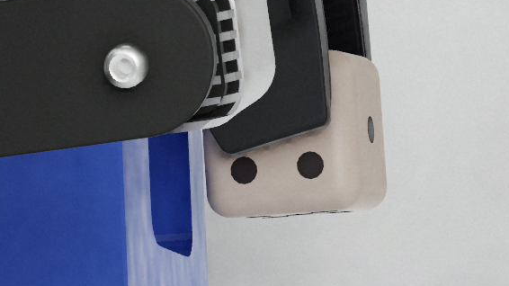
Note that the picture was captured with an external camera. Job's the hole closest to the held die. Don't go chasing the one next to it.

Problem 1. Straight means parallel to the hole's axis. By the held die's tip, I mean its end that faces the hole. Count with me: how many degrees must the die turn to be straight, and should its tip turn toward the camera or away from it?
3 degrees, toward the camera.

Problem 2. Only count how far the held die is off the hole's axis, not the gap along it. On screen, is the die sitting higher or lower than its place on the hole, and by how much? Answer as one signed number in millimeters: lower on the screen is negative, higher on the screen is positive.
+2.8 mm

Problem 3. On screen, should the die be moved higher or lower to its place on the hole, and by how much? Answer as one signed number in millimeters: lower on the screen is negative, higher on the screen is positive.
-2.8 mm
